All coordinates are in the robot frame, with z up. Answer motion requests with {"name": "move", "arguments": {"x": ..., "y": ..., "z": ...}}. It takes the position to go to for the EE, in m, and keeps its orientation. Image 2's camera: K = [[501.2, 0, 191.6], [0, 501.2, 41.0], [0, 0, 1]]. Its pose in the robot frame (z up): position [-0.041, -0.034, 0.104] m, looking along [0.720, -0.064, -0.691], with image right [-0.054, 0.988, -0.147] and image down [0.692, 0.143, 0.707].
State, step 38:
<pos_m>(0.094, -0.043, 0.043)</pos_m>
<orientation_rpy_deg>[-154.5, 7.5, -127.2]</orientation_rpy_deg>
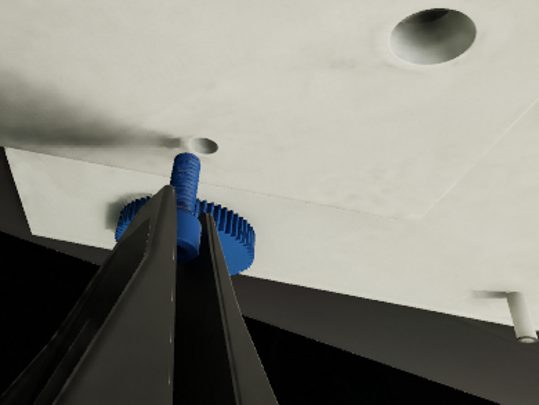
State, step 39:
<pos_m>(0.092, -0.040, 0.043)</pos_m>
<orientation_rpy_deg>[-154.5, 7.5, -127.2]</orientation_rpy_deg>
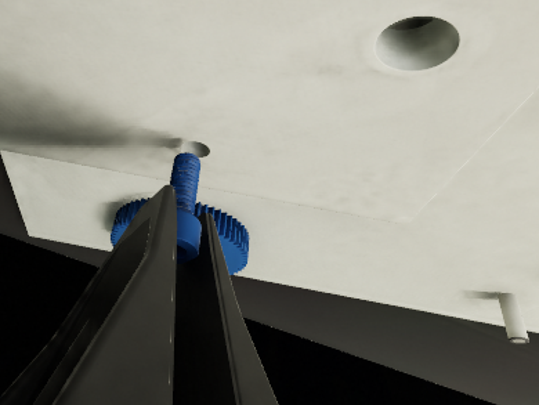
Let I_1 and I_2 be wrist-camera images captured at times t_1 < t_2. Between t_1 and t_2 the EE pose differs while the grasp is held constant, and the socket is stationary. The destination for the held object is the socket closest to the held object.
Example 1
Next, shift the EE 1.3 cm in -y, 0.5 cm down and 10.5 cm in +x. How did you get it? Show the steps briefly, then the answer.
Now at (0.092, -0.040, 0.043)
Move by (0.105, -0.013, -0.005)
x: 0.092 + 0.105 = 0.197
y: -0.040 - 0.013 = -0.053
z: 0.043 - 0.005 = 0.038
Answer: {"name": "move", "arguments": {"x": 0.197, "y": -0.053, "z": 0.038}}
